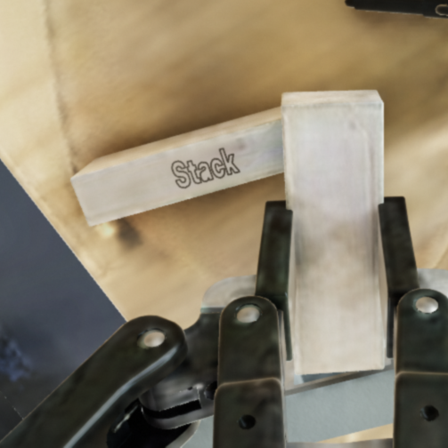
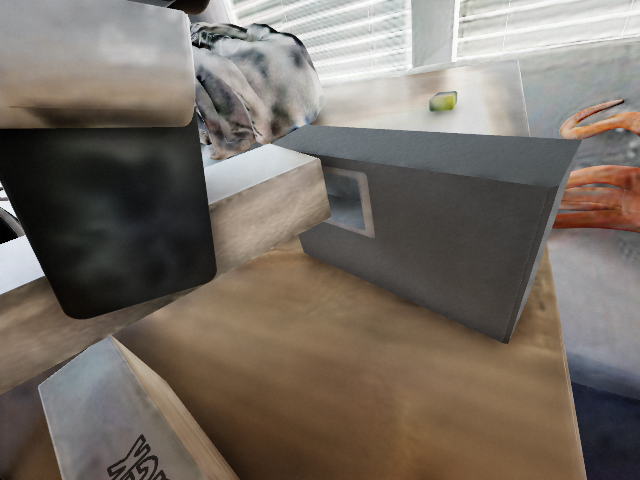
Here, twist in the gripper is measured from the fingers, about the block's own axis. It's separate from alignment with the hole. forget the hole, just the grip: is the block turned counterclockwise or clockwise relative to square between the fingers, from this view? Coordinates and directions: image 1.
counterclockwise
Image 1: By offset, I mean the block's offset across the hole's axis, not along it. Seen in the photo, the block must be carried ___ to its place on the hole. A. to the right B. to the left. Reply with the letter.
B
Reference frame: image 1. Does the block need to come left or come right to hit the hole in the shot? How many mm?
Left, 0.6 mm
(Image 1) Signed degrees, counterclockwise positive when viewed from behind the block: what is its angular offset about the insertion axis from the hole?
+1.5
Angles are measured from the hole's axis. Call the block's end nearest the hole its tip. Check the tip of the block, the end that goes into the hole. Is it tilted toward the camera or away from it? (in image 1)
Away from it
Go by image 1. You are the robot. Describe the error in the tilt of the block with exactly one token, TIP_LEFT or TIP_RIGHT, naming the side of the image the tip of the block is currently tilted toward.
TIP_LEFT
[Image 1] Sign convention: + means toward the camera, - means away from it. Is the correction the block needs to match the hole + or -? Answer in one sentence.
The correction is -.
